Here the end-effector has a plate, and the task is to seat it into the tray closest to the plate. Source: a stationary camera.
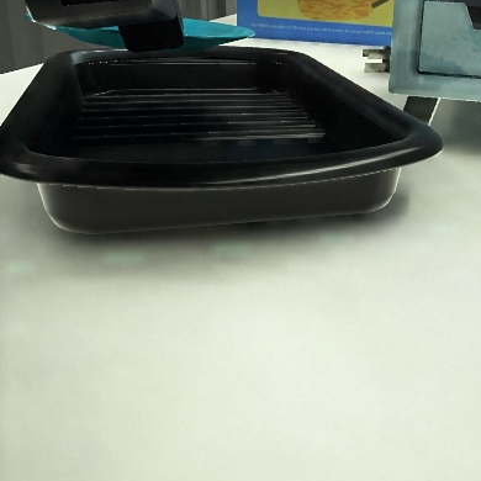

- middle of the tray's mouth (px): [204, 84]
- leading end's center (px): [144, 42]
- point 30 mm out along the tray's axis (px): [202, 18]
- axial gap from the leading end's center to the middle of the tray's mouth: 18 mm
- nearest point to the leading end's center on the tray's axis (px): [203, 44]
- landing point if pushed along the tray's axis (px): [147, 82]
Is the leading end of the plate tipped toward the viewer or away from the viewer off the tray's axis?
toward
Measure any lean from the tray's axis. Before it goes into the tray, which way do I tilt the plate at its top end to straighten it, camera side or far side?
Camera side
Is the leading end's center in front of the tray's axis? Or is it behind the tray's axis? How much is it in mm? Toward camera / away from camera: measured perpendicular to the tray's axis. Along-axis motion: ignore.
Can't tell exactly from this view: probably between 4 mm behind and 16 mm behind. I'd look again from closer, or from another side.
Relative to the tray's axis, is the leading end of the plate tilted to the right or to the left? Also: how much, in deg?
4 degrees left
